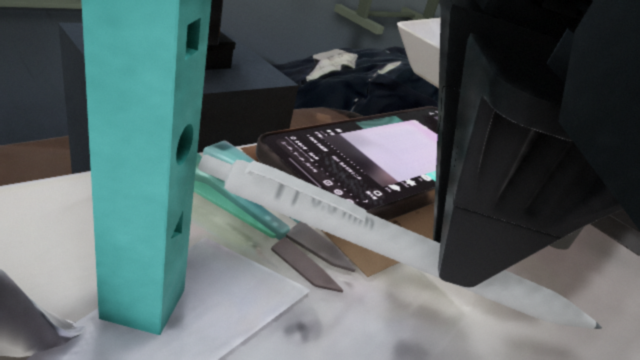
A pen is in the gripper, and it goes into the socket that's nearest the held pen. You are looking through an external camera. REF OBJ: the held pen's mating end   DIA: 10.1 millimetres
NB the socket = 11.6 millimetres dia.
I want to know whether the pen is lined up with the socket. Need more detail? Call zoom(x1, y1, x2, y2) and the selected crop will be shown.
zoom(140, 90, 320, 270)
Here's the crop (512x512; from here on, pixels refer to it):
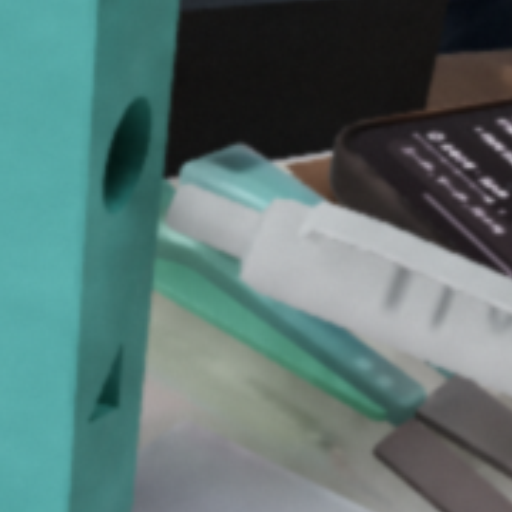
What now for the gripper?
Tilt the pen's back end 8° up in the image and 9° towards the camera, pivoting on its leading end. Move the pen 3.4 mm up in the image and 7.4 mm towards the camera. Then guide it straight in.
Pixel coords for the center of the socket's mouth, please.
(128, 155)
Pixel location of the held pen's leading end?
(173, 203)
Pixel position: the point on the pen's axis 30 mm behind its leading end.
(444, 317)
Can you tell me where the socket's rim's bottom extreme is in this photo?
(111, 214)
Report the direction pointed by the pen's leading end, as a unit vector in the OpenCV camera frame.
[-0.91, -0.39, -0.15]
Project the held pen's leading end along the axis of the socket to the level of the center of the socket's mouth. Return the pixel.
(140, 194)
